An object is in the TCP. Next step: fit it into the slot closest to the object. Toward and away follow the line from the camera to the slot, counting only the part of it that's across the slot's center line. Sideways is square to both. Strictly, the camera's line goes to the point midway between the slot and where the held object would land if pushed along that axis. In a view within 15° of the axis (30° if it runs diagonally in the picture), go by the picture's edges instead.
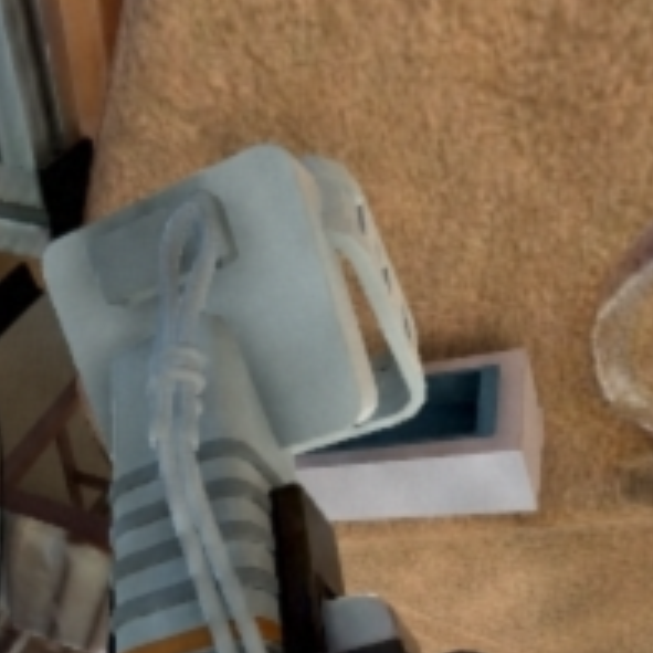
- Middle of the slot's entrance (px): [370, 414]
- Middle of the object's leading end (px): [314, 416]
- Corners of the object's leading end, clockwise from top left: [230, 412], [401, 355], [412, 420], [231, 474]
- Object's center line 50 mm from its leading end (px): [242, 312]
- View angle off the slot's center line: 43 deg
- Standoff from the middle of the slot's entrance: 26.1 mm
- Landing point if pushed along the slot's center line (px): [343, 461]
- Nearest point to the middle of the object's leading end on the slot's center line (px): [344, 366]

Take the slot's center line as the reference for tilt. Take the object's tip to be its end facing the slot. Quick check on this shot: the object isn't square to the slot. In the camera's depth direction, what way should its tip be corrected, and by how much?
Toward the camera, 5°

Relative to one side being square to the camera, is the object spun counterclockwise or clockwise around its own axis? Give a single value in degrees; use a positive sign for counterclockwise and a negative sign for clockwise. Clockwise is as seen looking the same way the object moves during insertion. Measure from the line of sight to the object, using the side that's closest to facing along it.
-23

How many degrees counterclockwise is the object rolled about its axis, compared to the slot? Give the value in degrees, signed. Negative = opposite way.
+13

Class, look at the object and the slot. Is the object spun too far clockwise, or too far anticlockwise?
anticlockwise

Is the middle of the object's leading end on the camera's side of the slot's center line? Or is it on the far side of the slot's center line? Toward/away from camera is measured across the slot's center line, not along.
Camera's side
